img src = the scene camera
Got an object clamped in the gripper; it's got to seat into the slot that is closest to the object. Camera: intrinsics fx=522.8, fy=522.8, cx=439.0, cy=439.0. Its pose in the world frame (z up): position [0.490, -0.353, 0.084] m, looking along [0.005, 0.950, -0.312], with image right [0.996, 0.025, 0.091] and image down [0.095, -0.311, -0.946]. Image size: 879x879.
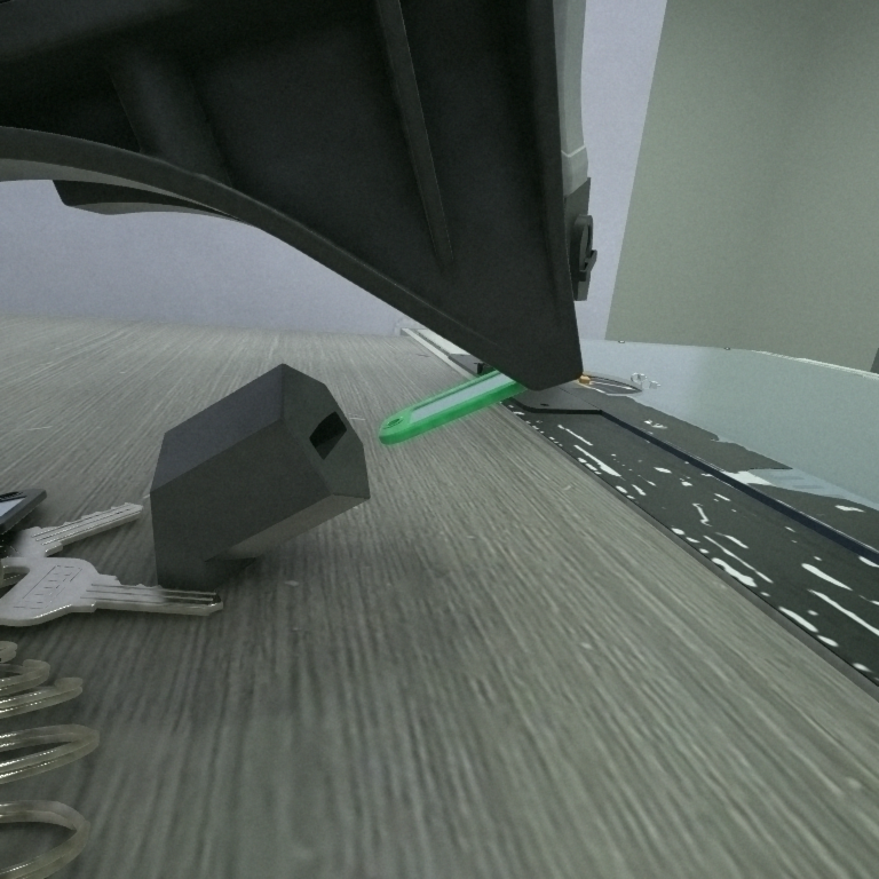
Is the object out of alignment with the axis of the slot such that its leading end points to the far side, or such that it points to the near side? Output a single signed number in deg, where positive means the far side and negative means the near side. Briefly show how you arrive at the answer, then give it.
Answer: If it were straight, the object would be seen about 74° from end-on
It's seen about 78° from end-on
Its back end leans 78 - 74 = 4° to the far side, so its leading end points to the near side
Answer: -4

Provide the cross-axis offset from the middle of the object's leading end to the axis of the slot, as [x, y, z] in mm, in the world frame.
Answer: [-3.3, 4.1, 4.8]

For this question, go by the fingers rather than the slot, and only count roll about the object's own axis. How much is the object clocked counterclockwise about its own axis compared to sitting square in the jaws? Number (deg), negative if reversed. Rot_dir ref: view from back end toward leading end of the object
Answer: -2

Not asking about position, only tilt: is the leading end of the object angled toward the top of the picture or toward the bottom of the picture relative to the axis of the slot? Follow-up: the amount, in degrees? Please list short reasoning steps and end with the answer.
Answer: Leading end at (380, 433)
30 mm back along its center line: (491, 386)
If it were straight, that would be at (486, 376)
The difference has a component of 11.8 px toward the bottom of the picture
At about 4.1 px/mm, that's 11.8 / 4.1 = 2.9 mm
Its back end leans asin(2.9 / 30) = 6° that way, so its leading end points toward the top of the picture
Answer: Up, 6°

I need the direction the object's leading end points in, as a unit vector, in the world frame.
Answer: [-0.88, -0.04, -0.48]

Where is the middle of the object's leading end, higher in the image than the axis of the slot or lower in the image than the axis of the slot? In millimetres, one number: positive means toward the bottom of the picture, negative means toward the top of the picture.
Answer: 6.5

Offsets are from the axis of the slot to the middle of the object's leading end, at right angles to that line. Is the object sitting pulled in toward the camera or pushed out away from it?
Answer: Pulled in toward the camera, 3.0 mm.

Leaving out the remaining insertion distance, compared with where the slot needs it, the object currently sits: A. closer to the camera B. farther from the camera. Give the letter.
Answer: A
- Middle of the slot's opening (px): (329, 432)
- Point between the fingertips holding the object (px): (541, 375)
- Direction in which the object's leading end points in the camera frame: [-0.92, 0.38, 0.10]
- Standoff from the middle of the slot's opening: 13.1 mm
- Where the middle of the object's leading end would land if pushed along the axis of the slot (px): (337, 456)
